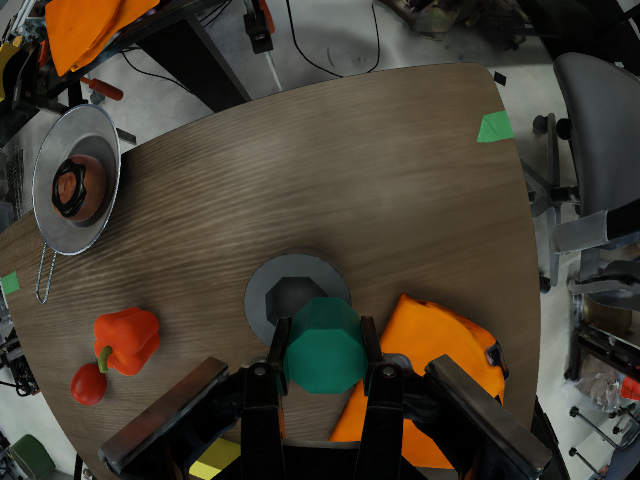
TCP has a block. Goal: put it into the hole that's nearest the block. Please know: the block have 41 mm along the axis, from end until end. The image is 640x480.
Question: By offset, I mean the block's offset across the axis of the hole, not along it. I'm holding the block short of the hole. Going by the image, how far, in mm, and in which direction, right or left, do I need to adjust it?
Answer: 19 mm, left
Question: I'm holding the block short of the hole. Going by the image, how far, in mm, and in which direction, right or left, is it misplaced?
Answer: 19 mm, right
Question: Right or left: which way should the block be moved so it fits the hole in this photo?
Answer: left
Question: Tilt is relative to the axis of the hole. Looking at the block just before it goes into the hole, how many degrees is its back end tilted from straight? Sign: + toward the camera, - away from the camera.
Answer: -5°
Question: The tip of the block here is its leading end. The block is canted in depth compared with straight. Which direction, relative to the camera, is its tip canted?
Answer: Toward the camera
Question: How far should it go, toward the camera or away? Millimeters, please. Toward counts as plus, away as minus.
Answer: +7 mm
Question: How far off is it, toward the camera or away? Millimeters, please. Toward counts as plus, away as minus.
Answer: -7 mm
